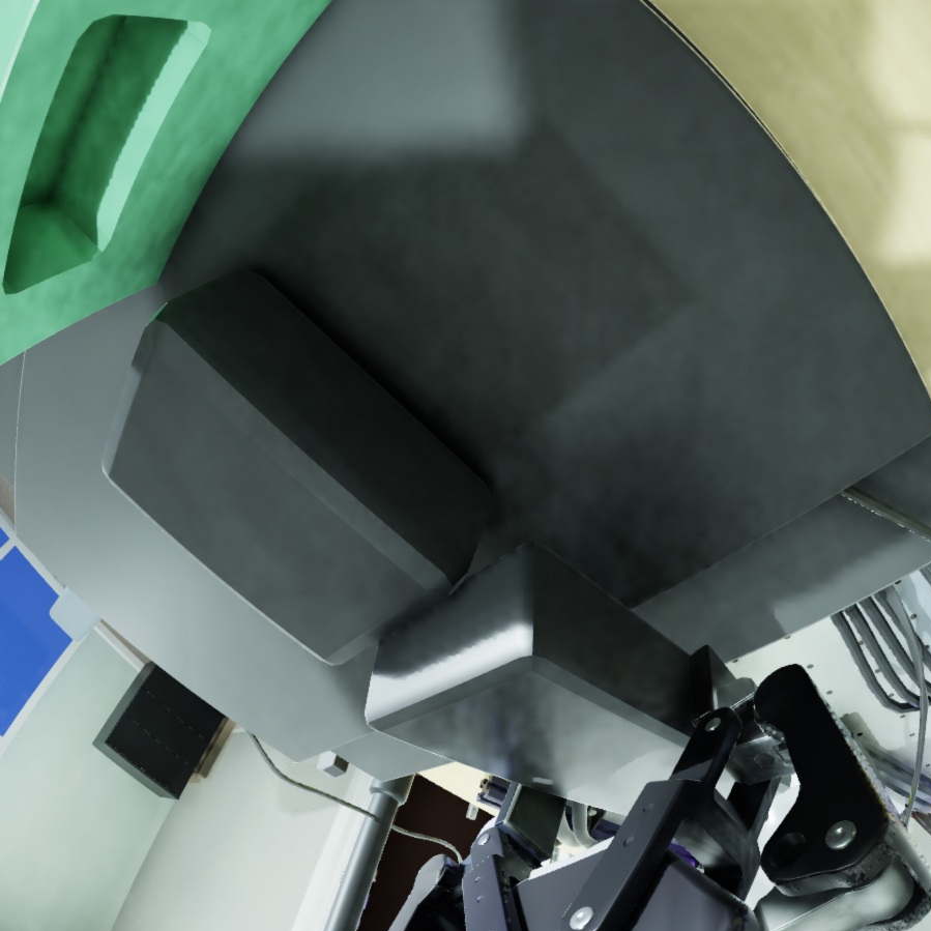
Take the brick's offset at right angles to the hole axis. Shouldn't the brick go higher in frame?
Yes
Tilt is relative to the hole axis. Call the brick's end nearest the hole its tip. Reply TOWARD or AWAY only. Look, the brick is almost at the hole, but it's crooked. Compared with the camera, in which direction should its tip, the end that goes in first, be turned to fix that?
AWAY
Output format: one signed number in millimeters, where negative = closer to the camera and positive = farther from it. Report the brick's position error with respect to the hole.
24
